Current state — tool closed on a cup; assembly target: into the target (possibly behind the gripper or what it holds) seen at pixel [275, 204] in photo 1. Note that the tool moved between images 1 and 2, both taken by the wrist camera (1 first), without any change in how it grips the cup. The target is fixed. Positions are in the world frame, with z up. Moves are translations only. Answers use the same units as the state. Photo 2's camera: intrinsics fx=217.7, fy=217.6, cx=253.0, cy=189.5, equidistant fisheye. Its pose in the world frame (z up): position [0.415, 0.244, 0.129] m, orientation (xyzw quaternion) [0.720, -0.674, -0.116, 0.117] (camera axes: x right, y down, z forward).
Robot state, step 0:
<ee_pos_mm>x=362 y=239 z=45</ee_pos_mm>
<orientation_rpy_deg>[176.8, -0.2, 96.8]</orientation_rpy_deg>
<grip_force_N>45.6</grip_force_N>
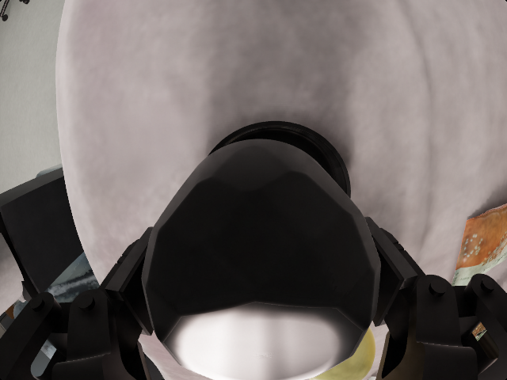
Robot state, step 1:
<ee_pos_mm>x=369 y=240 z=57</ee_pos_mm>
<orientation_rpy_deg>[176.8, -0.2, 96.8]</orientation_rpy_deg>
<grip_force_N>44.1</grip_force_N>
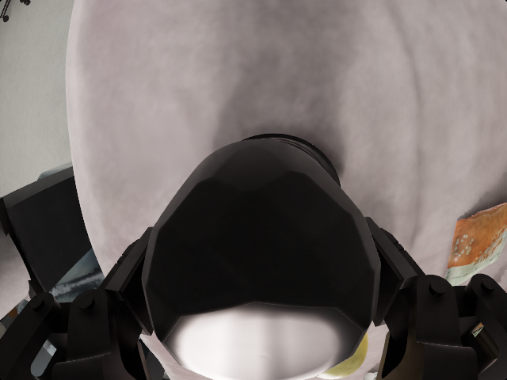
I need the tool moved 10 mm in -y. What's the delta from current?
x=0 y=-10 z=0
